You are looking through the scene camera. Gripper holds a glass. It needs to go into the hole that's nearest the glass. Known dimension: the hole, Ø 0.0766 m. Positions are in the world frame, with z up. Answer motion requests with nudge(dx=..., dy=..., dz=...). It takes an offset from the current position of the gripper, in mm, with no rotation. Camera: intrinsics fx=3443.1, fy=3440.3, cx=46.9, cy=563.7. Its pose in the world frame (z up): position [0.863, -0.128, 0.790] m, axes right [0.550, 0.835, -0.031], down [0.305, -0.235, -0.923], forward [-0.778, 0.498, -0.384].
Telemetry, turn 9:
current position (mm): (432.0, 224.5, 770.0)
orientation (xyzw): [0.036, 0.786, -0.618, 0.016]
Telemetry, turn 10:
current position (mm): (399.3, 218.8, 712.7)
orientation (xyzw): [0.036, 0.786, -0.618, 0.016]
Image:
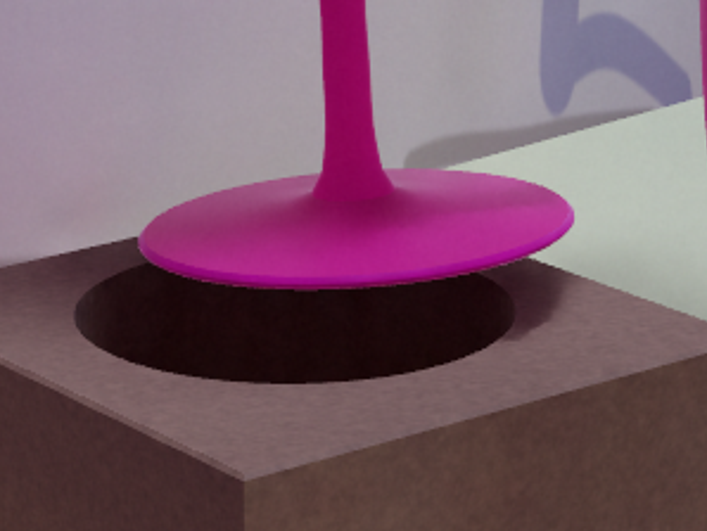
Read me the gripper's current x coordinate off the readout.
399.3 mm

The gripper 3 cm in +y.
nudge(dx=0.0, dy=30.0, dz=0.0)
